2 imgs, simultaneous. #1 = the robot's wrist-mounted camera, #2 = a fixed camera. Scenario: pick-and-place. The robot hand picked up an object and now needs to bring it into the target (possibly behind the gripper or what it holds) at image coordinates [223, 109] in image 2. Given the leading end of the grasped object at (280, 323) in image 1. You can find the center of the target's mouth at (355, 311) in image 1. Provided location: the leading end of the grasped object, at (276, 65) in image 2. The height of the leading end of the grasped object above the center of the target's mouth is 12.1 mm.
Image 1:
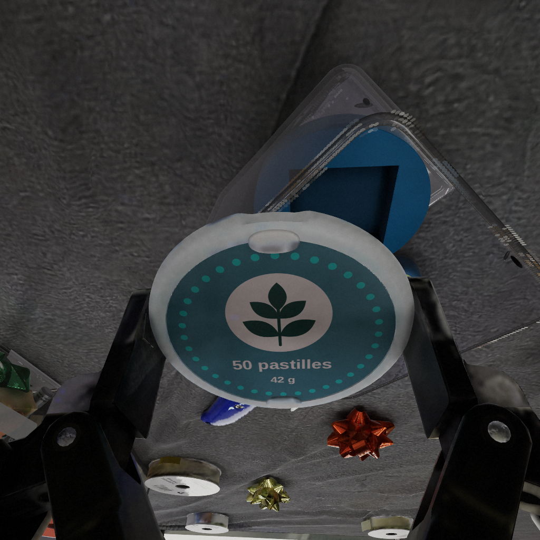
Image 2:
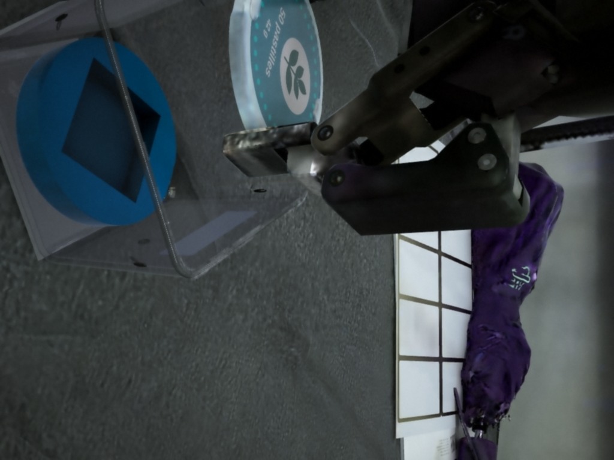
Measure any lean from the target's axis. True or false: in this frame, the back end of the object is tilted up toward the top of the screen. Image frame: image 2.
False
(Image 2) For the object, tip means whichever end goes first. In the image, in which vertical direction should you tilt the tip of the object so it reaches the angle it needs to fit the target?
Down
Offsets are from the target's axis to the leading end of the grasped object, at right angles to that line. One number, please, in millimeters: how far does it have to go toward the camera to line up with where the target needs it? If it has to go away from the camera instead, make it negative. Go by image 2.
+24 mm
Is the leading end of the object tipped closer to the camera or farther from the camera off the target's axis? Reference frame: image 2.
closer
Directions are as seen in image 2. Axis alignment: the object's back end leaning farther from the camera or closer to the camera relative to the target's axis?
farther
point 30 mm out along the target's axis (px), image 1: (369, 394)
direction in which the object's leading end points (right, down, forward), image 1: [0.03, -0.60, 0.80]
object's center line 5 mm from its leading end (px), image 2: (287, 64)
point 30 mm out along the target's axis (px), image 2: (292, 96)
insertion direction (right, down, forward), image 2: [-0.87, 0.07, 0.49]
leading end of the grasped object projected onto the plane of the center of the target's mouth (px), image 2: (250, 70)
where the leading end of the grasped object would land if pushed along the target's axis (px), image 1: (280, 293)
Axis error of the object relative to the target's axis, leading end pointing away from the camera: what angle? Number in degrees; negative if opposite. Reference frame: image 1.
8
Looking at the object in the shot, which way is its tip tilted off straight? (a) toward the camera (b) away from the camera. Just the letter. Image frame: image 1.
b
